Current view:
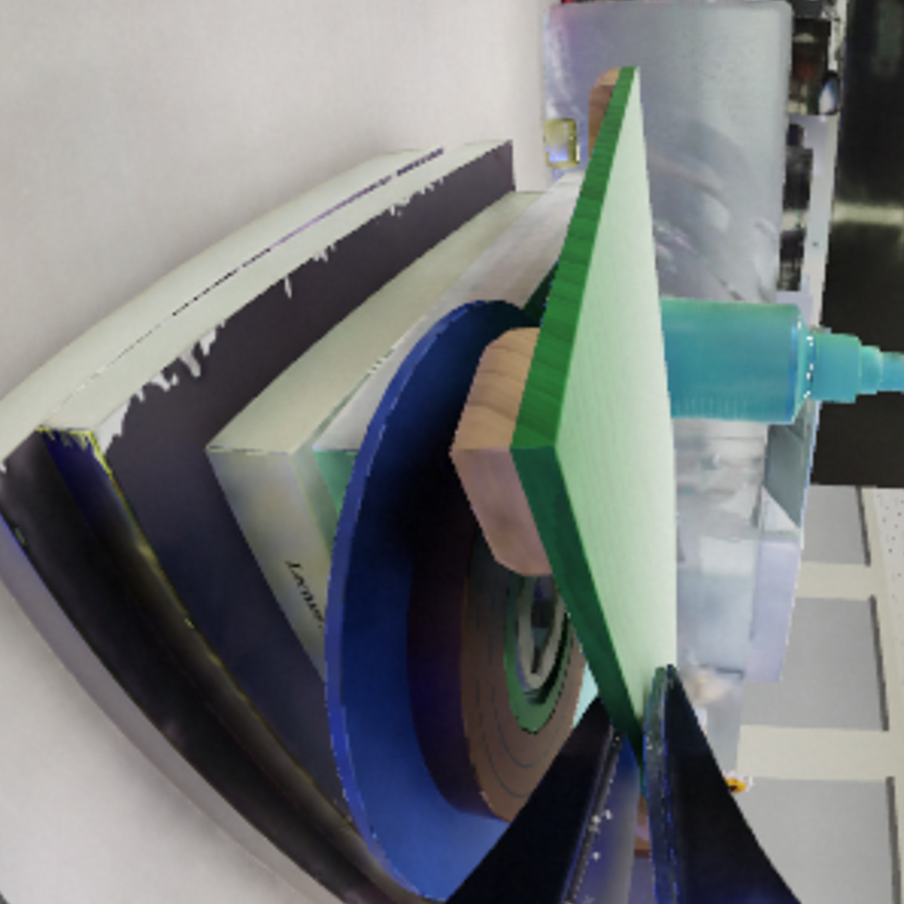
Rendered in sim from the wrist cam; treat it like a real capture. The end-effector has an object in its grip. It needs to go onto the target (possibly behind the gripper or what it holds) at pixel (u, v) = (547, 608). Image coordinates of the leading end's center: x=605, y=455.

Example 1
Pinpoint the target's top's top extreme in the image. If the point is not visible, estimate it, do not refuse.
x=565, y=394

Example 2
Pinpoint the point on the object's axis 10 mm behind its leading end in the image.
x=652, y=452

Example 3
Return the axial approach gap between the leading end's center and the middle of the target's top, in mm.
11.1

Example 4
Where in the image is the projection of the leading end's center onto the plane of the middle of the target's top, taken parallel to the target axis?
x=555, y=452

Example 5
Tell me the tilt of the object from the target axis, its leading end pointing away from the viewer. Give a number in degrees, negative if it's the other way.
-2

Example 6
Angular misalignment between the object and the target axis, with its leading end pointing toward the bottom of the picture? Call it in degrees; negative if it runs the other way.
7

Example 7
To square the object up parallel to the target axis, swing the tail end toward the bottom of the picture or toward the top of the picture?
down
